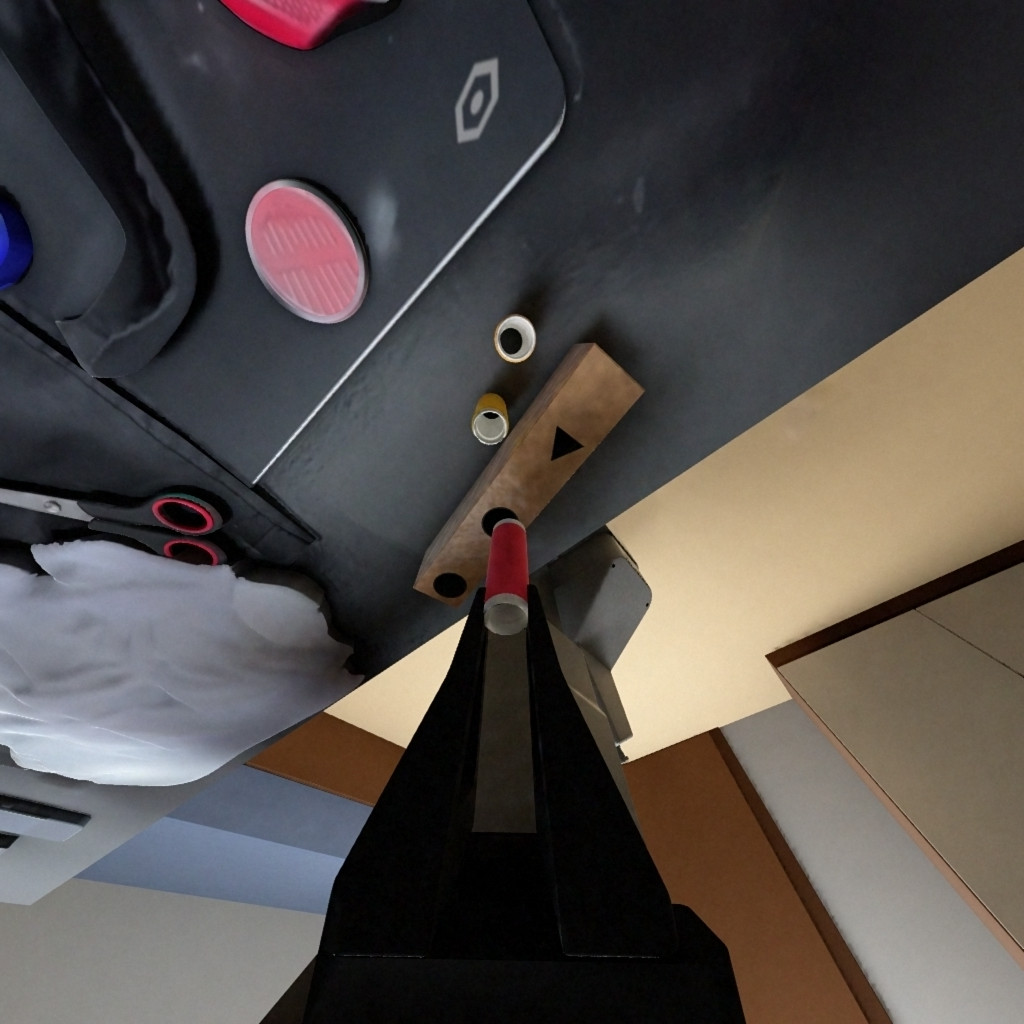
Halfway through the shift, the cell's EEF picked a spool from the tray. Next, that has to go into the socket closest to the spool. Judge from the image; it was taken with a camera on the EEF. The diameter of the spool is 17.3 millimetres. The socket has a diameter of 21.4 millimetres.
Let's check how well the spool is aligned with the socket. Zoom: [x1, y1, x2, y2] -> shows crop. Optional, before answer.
[420, 410, 640, 630]
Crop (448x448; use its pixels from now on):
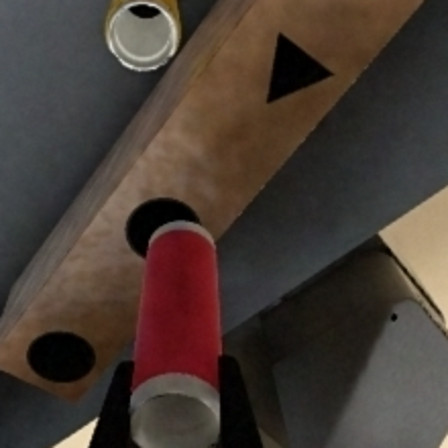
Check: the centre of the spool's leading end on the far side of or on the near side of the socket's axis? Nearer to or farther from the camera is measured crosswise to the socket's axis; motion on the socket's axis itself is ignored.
Near side
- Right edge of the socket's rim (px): (198, 229)
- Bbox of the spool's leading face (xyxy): [148, 219, 214, 275]
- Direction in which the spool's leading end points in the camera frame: [0.01, -0.48, 0.88]
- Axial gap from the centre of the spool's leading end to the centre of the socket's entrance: 30 mm
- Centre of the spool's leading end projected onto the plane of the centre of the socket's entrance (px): (177, 193)
